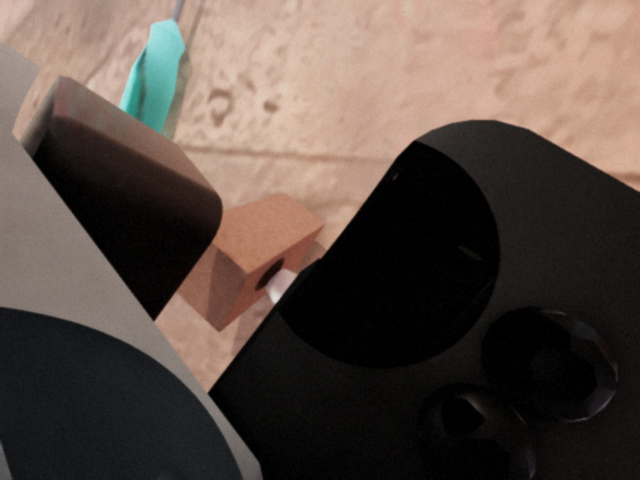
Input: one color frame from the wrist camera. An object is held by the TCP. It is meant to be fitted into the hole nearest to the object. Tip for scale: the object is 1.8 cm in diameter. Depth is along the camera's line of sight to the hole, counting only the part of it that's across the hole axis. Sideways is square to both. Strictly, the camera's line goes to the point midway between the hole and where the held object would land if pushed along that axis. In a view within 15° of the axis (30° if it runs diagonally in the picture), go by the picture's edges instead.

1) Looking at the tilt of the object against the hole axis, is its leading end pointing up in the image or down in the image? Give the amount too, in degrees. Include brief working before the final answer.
Leading end at [276, 279]
10 mm back along its center line: [290, 292]
If it were straight, that would be at [291, 292]
The difference has a component of 0.9 px down in the image
At about 2.11 px/mm, that's 0.9 / 2.11 = 0.4 mm
Its back end leans asin(0.4 / 10) = 2° that way, so its leading end points up in the image
Final answer: 2° up
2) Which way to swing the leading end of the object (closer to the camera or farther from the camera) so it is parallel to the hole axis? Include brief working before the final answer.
If it were straight, the object would be seen about 79° from end-on
It's seen about 72° from end-on
Its back end leans 79 - 72 = 7° closer to the camera, so its leading end points farther from the camera
Final answer: Closer
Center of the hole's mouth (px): [270, 274]
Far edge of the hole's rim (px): [273, 277]
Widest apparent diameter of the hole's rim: 44 px
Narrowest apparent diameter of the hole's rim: 9 px
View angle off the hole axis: 77°
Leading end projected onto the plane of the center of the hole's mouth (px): [270, 274]
